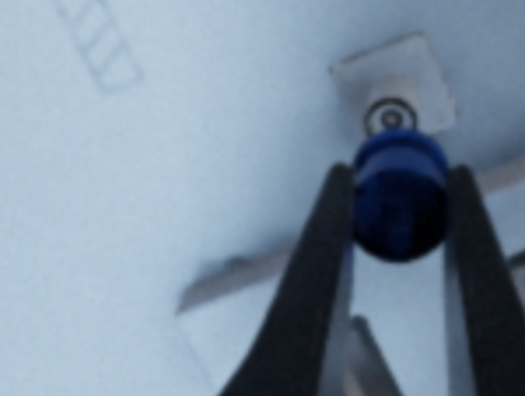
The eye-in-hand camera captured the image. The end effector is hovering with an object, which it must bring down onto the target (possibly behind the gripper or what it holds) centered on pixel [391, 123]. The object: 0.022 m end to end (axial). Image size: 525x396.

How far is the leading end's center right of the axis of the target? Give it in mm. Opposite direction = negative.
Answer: 2.2

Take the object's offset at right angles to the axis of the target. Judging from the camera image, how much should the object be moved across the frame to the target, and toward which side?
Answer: 2.2 mm toward the left

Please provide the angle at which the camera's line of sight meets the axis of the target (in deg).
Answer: 19°

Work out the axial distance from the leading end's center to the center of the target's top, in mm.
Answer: 16.2 mm

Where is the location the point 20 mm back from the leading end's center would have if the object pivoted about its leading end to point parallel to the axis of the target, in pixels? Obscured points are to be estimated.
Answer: [395, 232]

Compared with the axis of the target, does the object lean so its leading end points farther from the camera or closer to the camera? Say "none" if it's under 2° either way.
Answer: none

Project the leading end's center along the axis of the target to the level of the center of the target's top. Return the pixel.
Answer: [403, 137]

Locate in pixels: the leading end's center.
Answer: [400, 174]
